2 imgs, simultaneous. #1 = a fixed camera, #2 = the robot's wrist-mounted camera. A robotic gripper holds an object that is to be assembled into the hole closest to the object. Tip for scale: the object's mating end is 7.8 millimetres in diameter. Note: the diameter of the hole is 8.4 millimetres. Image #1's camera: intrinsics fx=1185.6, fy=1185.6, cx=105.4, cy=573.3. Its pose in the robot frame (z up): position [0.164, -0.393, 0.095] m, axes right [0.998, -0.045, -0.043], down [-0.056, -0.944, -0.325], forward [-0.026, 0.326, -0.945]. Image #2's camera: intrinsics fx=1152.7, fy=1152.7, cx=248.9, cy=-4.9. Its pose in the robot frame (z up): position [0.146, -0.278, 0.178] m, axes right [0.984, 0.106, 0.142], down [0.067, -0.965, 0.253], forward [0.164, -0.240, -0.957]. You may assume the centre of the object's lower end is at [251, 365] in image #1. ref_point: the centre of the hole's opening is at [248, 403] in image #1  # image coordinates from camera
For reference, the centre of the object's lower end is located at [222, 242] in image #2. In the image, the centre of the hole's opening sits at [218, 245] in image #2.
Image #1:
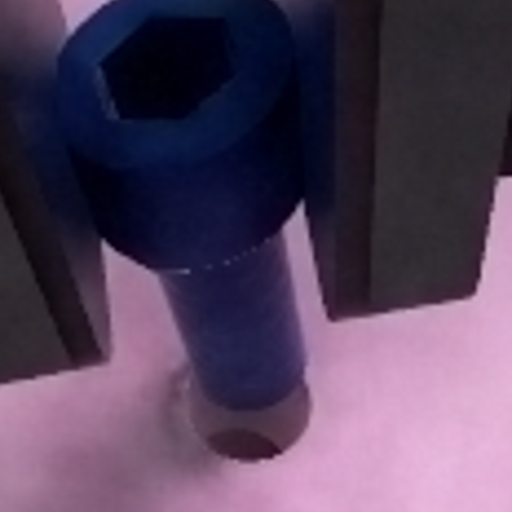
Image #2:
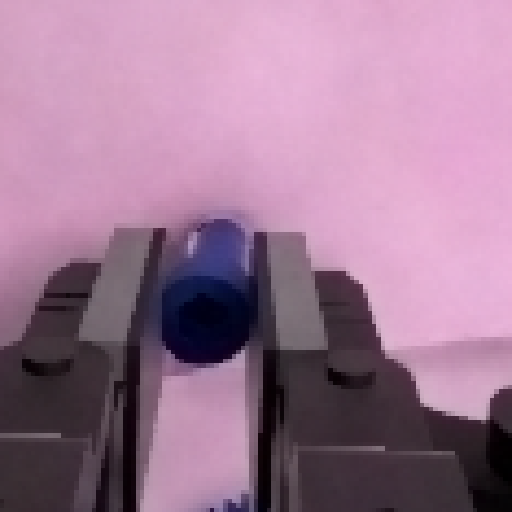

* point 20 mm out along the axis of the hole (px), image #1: [275, 230]
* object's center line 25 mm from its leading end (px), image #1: [174, 93]
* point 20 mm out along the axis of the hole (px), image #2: [235, 314]
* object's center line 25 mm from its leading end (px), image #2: [204, 315]
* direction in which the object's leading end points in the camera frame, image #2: [0.07, -0.16, 0.98]
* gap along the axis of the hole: 2.3 mm
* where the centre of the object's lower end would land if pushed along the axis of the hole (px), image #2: [220, 235]
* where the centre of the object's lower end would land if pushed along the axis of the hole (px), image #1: [248, 381]
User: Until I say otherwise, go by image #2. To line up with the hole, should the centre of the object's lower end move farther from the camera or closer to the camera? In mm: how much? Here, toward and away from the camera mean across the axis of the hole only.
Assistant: farther, 1.6 mm
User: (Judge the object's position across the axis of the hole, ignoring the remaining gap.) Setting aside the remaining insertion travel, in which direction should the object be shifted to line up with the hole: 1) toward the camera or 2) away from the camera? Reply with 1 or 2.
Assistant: 2
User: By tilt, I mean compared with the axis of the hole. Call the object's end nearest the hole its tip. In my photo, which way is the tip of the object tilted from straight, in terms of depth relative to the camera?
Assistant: Away from the camera
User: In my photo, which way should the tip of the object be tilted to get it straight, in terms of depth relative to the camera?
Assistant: Toward the camera
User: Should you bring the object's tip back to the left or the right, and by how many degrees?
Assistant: The left, 10°
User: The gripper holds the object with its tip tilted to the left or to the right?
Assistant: The tip is tilted to the right.
